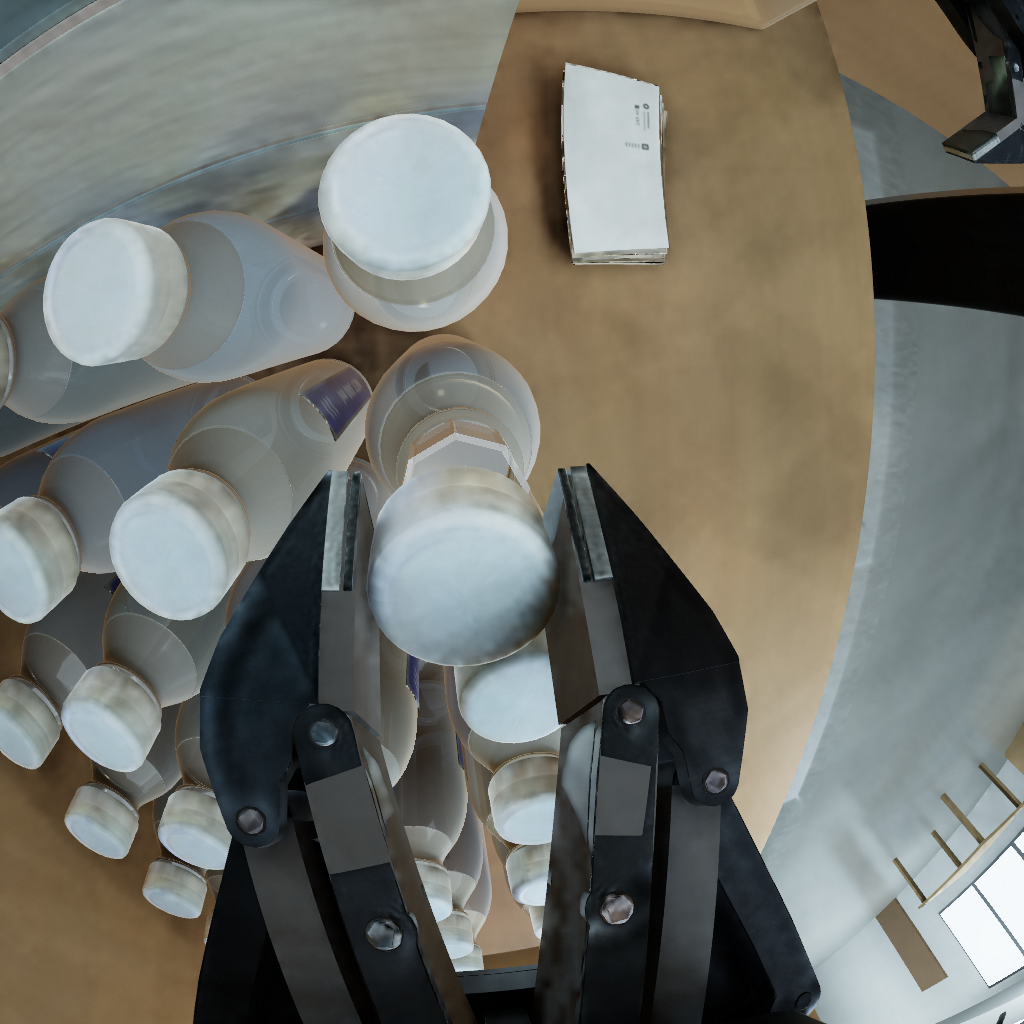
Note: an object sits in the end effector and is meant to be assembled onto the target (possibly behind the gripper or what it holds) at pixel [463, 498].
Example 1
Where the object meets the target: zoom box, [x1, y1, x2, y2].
[340, 390, 680, 730]
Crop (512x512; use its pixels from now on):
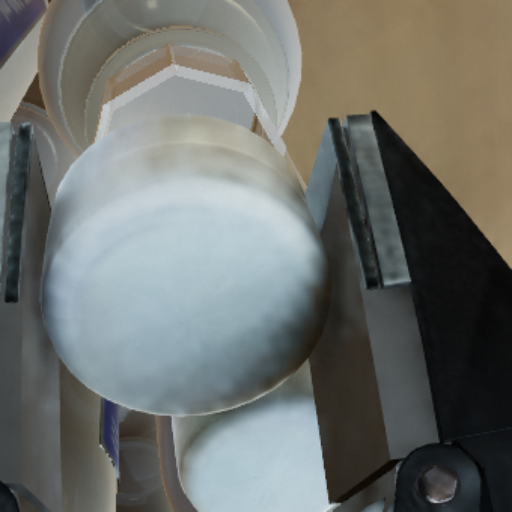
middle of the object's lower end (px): [179, 230]
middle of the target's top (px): [186, 162]
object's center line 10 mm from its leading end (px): [184, 276]
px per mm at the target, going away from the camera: 7.1
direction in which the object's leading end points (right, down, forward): [-0.14, -0.47, 0.87]
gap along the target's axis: 0.9 cm
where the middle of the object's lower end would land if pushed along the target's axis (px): [176, 203]

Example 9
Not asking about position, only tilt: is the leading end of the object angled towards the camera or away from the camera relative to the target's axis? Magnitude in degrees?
6° towards

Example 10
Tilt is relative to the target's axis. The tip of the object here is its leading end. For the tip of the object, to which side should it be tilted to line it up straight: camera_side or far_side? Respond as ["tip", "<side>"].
["tip", "far_side"]

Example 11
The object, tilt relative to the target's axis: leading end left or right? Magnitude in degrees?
1° right

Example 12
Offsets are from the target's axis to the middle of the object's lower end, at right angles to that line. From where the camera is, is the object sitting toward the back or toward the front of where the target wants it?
back

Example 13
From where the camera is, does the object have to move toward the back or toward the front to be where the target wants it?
front
